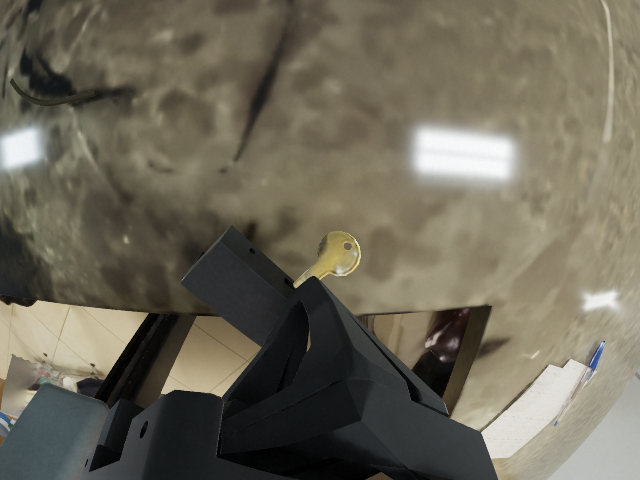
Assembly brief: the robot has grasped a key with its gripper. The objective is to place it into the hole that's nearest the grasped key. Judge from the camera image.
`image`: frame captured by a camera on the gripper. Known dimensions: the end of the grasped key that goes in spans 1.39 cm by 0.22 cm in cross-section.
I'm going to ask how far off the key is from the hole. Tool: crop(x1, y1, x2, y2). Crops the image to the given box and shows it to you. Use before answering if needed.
crop(260, 210, 390, 340)
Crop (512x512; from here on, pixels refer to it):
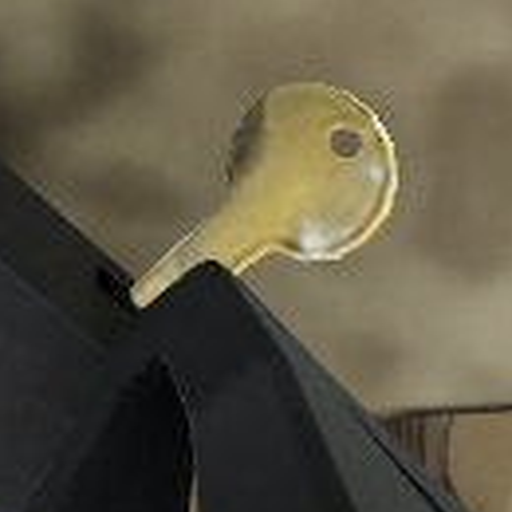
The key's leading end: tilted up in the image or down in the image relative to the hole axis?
down
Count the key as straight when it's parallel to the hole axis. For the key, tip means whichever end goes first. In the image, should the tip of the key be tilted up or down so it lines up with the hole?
up
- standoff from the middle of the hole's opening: 4.0 mm
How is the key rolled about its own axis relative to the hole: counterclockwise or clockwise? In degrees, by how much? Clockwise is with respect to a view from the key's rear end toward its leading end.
19° clockwise
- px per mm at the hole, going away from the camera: 4.8
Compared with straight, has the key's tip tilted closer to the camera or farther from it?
Closer to the camera.
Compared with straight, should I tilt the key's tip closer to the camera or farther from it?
Farther from the camera.
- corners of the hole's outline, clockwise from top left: (98, 264), (188, 341), (183, 360), (92, 282)
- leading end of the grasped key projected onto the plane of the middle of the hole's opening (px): (122, 330)
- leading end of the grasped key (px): (146, 313)
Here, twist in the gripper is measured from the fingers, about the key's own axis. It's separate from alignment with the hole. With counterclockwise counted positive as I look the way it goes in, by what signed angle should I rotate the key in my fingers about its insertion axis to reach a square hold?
26°
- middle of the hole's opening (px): (141, 312)
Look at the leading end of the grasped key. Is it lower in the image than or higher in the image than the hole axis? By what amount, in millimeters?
0.4 mm lower
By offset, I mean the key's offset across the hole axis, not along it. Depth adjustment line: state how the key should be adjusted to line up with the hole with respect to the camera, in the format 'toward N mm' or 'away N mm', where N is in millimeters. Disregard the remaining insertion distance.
away 5.2 mm
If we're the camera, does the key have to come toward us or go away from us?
away from us
